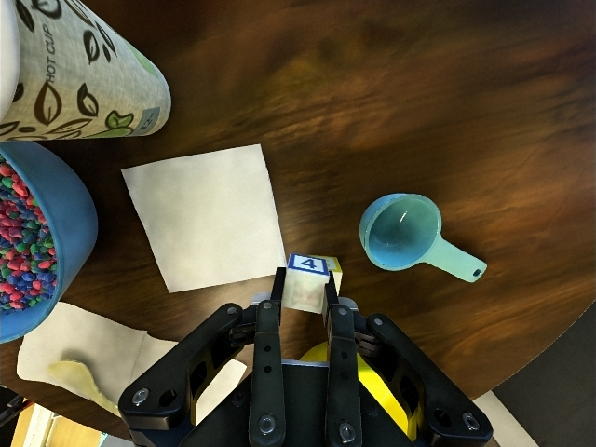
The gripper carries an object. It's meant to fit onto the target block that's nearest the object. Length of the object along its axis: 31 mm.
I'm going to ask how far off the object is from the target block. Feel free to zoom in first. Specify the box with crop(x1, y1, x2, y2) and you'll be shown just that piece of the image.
crop(230, 190, 360, 320)
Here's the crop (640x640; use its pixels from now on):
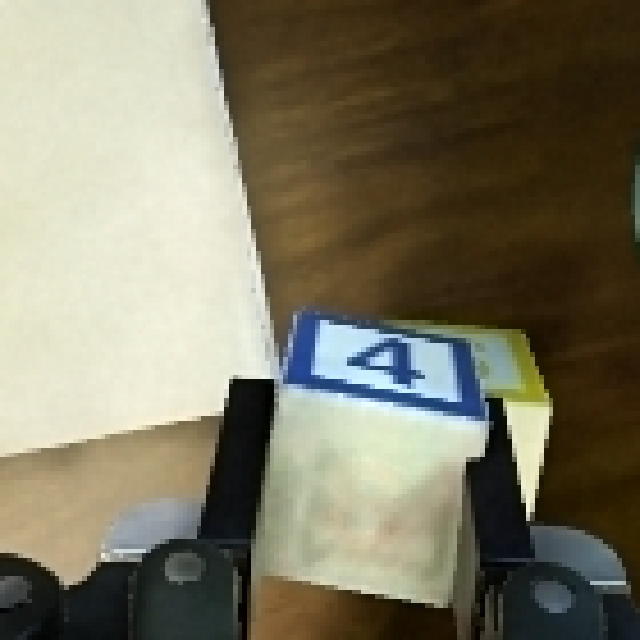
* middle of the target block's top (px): [456, 473]
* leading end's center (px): [368, 406]
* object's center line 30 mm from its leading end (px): [369, 497]
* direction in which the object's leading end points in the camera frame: [0.03, -0.21, 0.98]
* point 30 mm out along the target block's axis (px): [478, 586]
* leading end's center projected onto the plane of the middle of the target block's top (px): [368, 399]
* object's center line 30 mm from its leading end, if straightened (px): [375, 511]
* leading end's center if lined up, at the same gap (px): [458, 480]
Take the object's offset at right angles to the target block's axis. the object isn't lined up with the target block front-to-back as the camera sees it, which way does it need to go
back, away from the camera
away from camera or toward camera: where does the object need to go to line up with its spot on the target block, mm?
away from camera, 16 mm
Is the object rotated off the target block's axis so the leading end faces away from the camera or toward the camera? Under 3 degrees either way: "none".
away
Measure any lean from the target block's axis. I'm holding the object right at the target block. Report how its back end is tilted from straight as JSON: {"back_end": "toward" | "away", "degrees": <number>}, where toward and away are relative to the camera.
{"back_end": "toward", "degrees": 5}
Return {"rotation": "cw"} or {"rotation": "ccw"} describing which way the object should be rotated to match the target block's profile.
{"rotation": "ccw"}
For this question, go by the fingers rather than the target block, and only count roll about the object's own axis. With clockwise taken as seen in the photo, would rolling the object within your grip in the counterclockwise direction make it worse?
No
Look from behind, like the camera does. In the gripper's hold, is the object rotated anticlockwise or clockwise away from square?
It's rotated clockwise by 6 degrees.
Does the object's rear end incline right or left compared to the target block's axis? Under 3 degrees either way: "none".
none
